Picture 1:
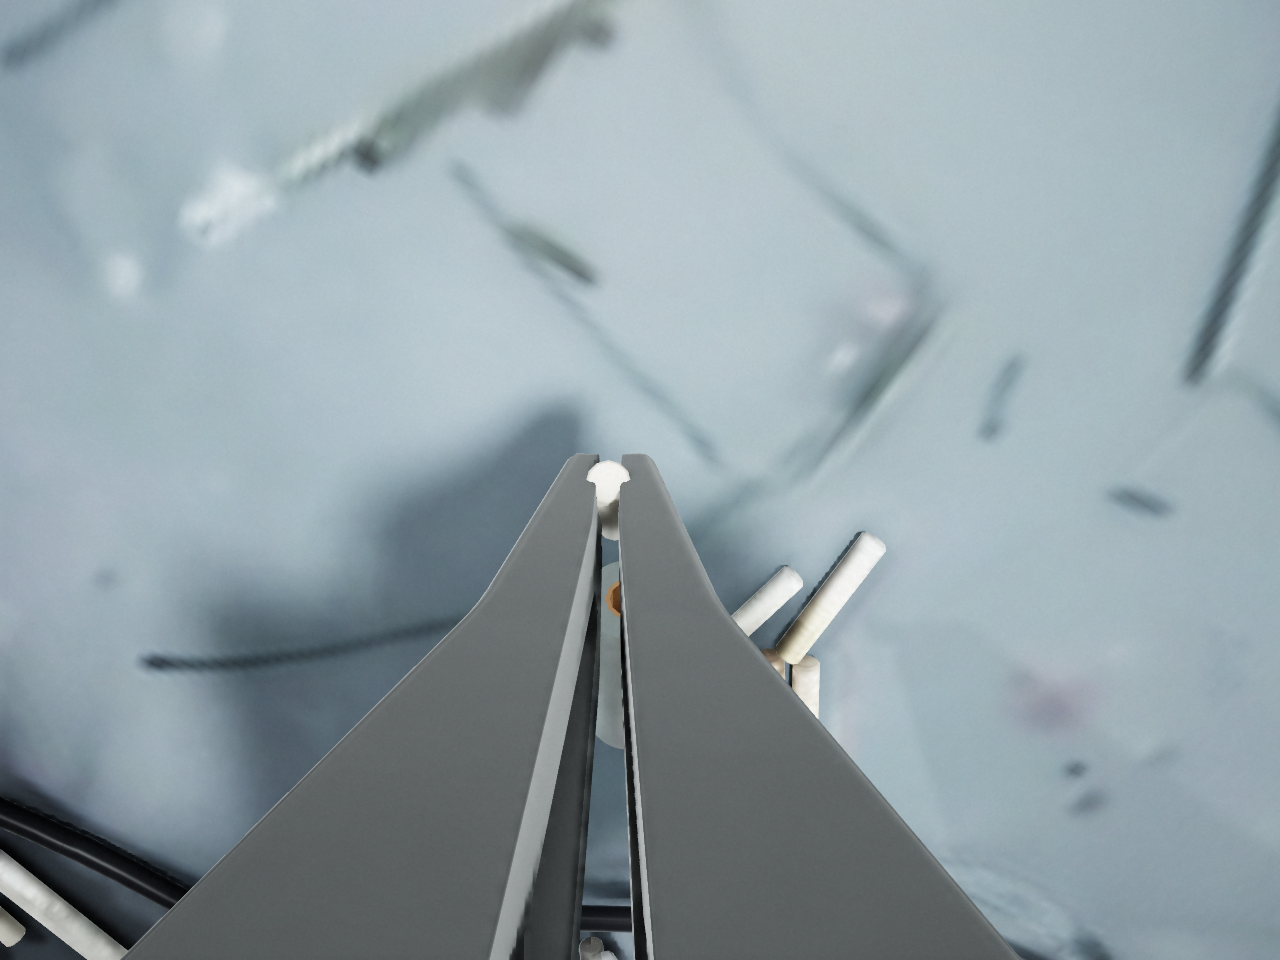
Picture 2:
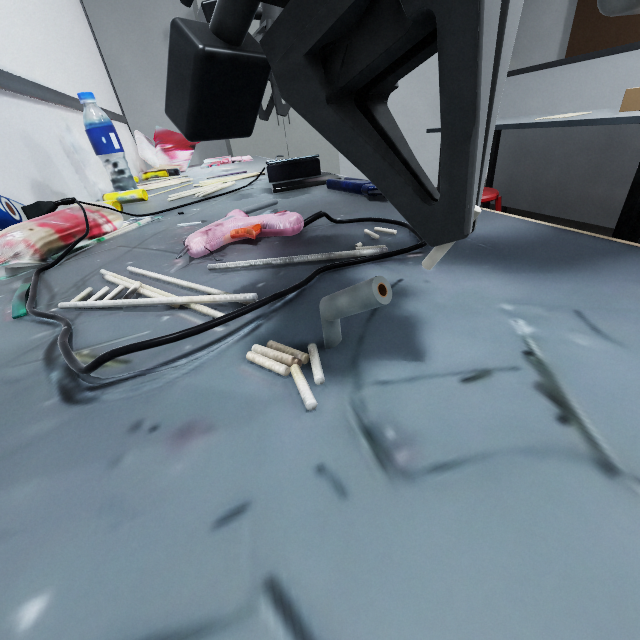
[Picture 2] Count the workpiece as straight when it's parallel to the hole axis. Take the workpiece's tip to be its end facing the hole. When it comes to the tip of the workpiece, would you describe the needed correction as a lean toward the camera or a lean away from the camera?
Toward
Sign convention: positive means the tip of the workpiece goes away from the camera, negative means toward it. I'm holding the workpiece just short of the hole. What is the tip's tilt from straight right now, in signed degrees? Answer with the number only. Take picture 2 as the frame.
4
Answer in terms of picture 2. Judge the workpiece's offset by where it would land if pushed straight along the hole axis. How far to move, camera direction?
1.5 mm toward the camera.
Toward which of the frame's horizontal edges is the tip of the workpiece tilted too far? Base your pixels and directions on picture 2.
Toward the bottom edge
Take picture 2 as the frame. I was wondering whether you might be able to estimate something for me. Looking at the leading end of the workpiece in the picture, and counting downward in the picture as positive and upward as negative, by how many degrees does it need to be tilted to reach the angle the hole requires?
-27°
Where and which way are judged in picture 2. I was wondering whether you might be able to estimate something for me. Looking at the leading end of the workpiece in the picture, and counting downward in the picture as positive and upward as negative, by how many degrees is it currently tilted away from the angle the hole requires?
+27°
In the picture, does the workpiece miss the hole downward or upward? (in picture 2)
It misses upward in the picture.
